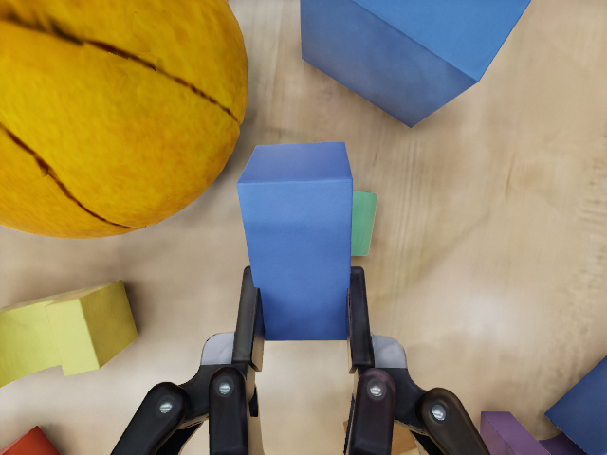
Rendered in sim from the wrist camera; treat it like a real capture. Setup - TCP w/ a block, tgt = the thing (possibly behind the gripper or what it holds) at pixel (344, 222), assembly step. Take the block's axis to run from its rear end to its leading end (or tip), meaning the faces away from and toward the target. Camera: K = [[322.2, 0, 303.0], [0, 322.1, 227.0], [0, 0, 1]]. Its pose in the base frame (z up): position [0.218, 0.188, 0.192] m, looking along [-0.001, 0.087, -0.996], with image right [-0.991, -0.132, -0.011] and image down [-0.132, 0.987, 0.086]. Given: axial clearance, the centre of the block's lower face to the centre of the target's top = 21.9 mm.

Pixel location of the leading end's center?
(304, 221)

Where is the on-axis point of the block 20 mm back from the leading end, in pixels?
(303, 245)

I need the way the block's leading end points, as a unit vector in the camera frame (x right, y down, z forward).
[0.04, -0.53, 0.85]

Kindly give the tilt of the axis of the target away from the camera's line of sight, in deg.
8

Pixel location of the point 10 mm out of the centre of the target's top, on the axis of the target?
(346, 223)

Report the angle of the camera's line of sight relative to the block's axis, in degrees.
31

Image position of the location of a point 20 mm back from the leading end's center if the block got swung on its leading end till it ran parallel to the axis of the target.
(304, 224)

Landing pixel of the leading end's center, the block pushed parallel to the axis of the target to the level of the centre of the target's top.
(305, 218)

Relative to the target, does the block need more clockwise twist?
Yes.

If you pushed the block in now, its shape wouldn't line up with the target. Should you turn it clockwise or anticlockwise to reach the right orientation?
Turn it clockwise.

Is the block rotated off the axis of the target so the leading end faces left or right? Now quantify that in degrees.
1 degree right

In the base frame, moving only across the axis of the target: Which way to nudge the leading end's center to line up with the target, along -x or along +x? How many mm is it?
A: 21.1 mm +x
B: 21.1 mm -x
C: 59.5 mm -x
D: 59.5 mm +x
B

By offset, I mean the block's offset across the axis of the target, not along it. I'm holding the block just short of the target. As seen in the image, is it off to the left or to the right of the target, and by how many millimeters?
To the left, 21.0 mm

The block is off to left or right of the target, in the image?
Left

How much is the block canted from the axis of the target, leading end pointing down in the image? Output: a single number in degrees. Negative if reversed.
-27

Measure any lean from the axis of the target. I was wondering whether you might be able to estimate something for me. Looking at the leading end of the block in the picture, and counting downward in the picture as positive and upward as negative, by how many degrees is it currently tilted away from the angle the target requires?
-27°

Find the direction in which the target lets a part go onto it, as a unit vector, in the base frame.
[0.00, 0.00, -1.00]

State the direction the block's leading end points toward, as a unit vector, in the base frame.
[0.03, -0.45, -0.89]

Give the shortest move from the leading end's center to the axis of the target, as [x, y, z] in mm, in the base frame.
[-21.1, -0.9, 0.0]

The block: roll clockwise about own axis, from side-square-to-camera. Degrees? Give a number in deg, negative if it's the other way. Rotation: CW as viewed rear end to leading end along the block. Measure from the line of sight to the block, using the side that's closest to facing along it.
-6
